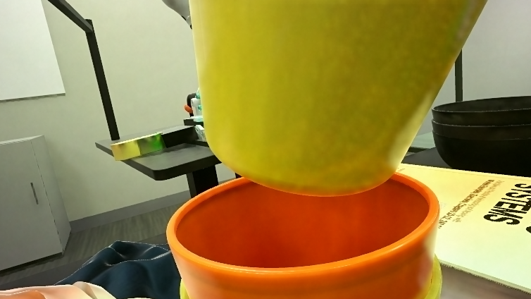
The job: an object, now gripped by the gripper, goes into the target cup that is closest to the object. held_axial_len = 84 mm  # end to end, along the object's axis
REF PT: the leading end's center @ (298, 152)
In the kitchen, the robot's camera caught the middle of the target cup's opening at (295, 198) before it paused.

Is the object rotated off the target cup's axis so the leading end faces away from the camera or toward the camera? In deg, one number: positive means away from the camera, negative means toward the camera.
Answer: 14
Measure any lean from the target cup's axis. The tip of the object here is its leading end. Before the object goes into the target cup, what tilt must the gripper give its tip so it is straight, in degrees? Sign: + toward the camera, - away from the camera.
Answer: +14°
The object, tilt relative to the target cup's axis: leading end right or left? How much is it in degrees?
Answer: left, 15°
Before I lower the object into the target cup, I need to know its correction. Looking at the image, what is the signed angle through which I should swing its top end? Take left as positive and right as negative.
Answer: 15°
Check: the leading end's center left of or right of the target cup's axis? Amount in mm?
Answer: right, 2.5 mm
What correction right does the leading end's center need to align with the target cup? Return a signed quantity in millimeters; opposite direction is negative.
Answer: -2.5
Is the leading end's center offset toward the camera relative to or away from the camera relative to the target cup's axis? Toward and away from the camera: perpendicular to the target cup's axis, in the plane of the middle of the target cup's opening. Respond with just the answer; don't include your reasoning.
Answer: away
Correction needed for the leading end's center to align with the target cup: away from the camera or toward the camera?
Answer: toward
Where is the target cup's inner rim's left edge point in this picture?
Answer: (180, 211)
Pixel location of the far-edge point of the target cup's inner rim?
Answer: (293, 167)
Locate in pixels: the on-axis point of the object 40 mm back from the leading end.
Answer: (323, 11)
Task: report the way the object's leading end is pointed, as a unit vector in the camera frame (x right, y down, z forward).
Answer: [-0.12, 0.89, 0.43]
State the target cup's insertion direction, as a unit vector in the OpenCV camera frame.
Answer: [0.14, 0.97, 0.20]
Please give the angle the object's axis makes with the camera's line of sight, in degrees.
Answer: 65°
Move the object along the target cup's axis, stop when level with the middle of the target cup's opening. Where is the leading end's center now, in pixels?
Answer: (303, 193)
